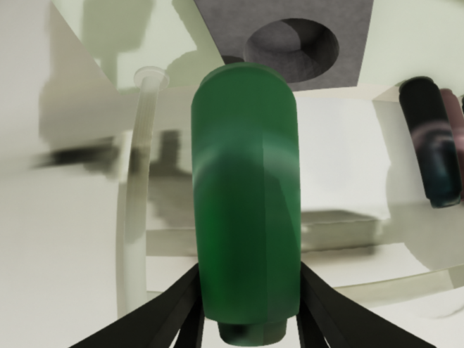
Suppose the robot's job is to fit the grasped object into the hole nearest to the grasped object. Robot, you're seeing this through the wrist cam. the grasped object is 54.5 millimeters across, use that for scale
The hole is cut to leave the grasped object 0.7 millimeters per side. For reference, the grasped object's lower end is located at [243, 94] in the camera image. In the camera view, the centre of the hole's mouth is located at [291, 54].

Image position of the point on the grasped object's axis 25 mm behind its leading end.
[244, 132]

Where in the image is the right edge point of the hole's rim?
[338, 53]

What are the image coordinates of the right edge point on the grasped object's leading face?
[288, 90]

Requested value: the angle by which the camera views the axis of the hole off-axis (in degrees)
47

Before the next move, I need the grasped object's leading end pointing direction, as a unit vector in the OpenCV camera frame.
[-0.04, -0.95, 0.32]

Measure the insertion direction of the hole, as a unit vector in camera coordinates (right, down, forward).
[-0.04, -0.97, 0.24]

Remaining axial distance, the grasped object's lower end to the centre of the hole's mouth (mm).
24.6 mm

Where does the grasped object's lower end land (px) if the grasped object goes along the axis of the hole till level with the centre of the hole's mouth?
[242, 61]

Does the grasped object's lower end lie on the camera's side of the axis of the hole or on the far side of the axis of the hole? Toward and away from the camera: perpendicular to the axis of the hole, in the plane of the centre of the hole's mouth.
Far side

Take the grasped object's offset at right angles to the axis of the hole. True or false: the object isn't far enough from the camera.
False

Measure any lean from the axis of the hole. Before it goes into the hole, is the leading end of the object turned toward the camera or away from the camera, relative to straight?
away

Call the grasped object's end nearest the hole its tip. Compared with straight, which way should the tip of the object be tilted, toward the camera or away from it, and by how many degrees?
Toward the camera, 5°

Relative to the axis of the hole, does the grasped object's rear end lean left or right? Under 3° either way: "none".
none

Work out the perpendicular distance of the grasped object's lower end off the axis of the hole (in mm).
29.2
